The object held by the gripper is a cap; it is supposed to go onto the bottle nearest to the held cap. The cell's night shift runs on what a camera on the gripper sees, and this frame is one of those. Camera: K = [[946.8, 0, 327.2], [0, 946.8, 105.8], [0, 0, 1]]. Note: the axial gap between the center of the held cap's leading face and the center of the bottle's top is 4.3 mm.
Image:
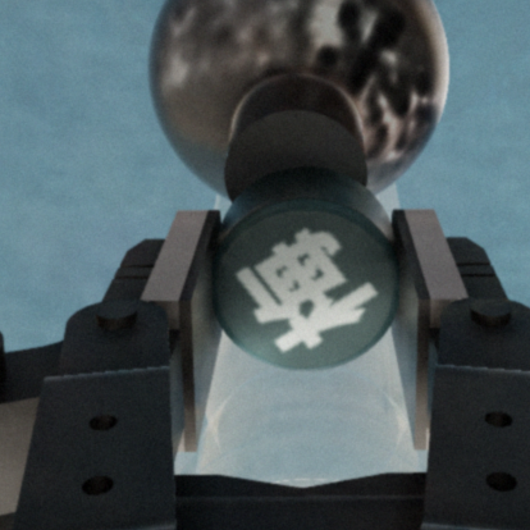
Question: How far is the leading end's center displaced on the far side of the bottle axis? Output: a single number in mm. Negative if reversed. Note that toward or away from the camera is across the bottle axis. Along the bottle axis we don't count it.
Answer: +11
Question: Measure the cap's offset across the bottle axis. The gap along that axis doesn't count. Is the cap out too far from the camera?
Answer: Yes
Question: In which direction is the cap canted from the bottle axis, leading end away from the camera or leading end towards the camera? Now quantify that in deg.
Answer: Away, 5.4 deg
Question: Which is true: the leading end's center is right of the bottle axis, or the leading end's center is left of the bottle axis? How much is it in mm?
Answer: Right, 2 mm
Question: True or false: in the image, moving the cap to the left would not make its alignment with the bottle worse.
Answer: True
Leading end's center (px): (306, 248)
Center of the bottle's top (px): (296, 176)
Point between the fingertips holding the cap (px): (306, 280)
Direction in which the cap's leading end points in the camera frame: [-0.01, -0.29, 0.96]
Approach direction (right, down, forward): [-0.02, -0.38, 0.92]
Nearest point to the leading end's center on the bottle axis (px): (296, 188)
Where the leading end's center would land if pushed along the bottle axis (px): (306, 235)
